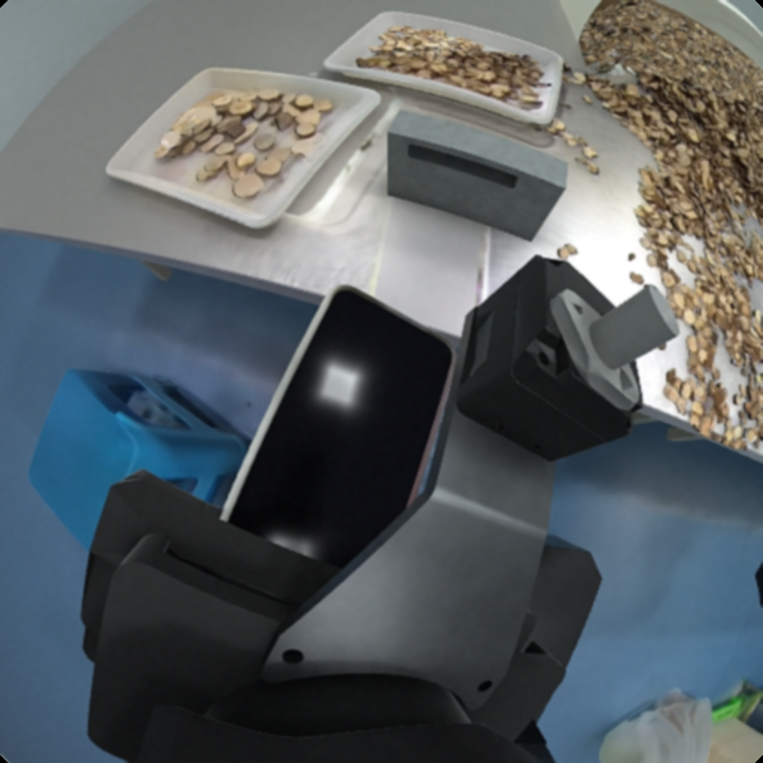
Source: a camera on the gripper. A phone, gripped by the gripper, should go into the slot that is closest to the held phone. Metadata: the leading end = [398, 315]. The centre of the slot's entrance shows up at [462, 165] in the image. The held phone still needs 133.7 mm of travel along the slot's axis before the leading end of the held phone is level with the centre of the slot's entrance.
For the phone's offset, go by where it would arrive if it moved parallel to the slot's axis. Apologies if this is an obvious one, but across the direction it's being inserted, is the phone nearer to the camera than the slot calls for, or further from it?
nearer

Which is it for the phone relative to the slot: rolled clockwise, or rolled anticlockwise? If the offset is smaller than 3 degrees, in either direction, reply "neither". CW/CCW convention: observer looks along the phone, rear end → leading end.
Clockwise

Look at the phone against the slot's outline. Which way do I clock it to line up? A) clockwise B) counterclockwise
B

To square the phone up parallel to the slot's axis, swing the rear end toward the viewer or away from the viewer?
Away

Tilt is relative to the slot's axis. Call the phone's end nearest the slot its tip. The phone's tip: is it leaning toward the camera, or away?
away

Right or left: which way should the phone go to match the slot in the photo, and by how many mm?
Right, 5.9 mm

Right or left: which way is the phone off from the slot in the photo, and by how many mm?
Left, 5.9 mm

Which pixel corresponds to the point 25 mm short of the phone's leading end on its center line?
[383, 352]

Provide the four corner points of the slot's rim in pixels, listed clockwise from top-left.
[408, 143], [519, 177], [513, 189], [407, 156]

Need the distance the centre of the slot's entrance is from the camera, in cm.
28.5 cm

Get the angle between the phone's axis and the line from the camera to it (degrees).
55 degrees

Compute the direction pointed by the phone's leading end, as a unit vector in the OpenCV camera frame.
[0.33, -0.85, 0.41]

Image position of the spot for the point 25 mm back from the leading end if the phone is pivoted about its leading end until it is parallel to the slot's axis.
[383, 357]

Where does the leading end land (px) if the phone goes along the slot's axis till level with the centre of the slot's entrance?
[457, 154]
